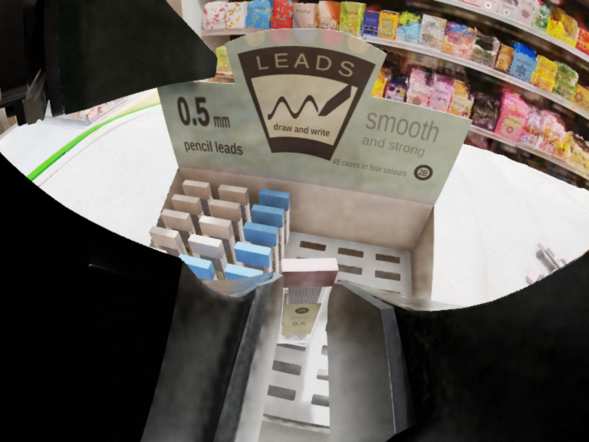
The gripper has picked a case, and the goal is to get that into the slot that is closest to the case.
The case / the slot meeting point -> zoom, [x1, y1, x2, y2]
[230, 270, 350, 390]
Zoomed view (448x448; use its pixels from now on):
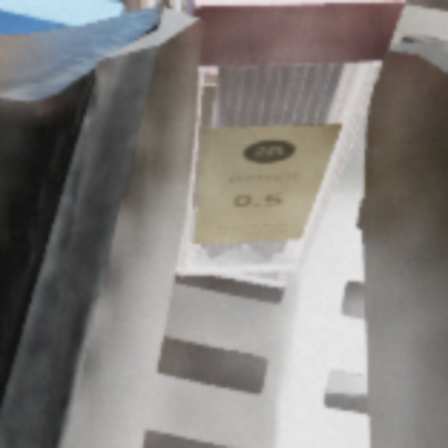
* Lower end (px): (238, 257)
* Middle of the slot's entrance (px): (225, 275)
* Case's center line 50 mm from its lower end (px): (272, 103)
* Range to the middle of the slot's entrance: 16.0 cm
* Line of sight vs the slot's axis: 19°
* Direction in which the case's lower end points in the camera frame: [-0.07, 0.67, 0.74]
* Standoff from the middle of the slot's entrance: 4 mm
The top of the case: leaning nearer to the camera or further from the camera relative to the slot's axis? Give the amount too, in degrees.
Nearer, 1°
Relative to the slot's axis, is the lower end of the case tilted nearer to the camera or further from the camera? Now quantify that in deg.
Further, 1°
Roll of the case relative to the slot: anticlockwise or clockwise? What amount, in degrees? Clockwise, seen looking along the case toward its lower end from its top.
Anticlockwise, 16°
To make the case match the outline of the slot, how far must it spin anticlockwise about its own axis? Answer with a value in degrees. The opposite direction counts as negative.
-16
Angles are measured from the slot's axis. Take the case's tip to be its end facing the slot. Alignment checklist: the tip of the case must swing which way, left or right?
right
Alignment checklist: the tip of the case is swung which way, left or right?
left
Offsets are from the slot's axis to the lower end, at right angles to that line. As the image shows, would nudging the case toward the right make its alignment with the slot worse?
Yes
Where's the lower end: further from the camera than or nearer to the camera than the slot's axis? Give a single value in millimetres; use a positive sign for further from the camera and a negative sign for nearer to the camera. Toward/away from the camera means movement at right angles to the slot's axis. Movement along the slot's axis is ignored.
2
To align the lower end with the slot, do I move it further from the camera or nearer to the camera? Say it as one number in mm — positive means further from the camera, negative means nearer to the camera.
-2
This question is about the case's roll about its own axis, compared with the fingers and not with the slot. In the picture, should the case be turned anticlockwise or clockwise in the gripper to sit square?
clockwise
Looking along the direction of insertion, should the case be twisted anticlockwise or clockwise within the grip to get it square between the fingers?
clockwise
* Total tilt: 3°
